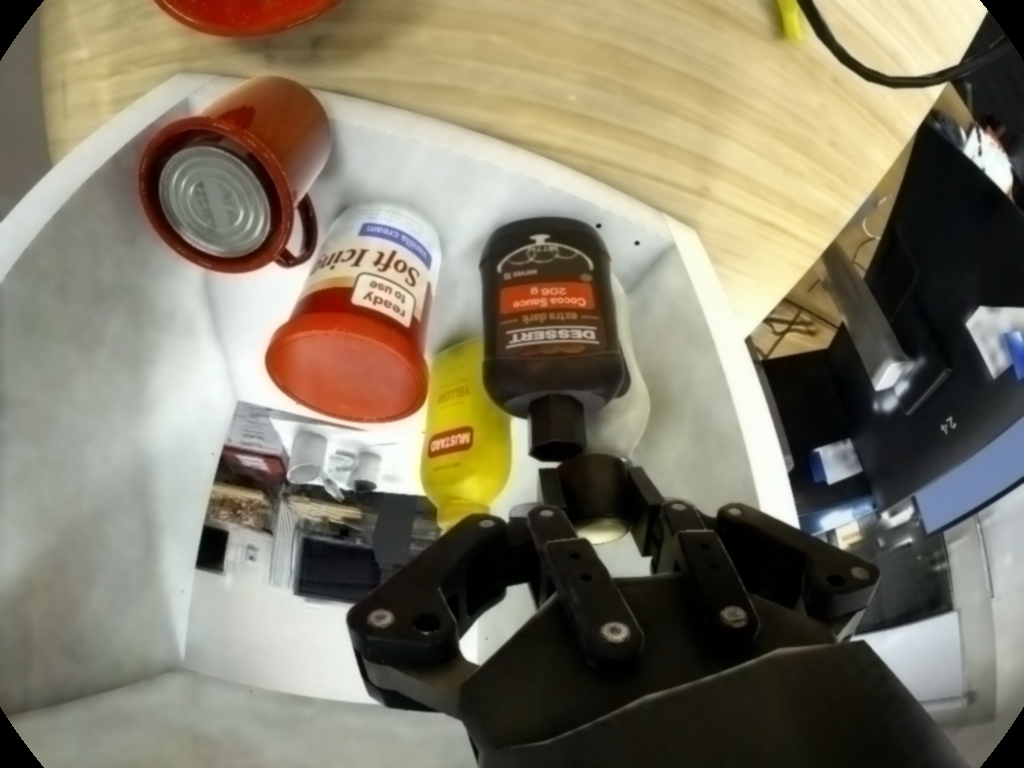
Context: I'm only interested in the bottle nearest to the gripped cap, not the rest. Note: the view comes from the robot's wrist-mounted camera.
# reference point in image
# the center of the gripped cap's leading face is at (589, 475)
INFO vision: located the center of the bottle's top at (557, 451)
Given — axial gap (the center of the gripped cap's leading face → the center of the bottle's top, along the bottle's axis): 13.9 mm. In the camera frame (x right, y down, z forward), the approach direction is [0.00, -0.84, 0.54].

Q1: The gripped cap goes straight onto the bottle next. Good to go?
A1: Not yet. Swing the gripped cap's tail end 12.8° farther from the camera, pivoting on its leading end. Move the gripped cap 13.2 mm left and 4.8 mm farther from the camera. Then slide it straight on.

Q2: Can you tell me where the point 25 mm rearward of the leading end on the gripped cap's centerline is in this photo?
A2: (596, 529)

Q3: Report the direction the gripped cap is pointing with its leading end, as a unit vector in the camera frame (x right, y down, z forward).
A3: [0.00, -0.70, 0.72]

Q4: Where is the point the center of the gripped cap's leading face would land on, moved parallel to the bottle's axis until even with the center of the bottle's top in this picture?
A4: (587, 445)

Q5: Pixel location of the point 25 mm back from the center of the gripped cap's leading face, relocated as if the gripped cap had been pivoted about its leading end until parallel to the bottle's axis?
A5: (593, 533)
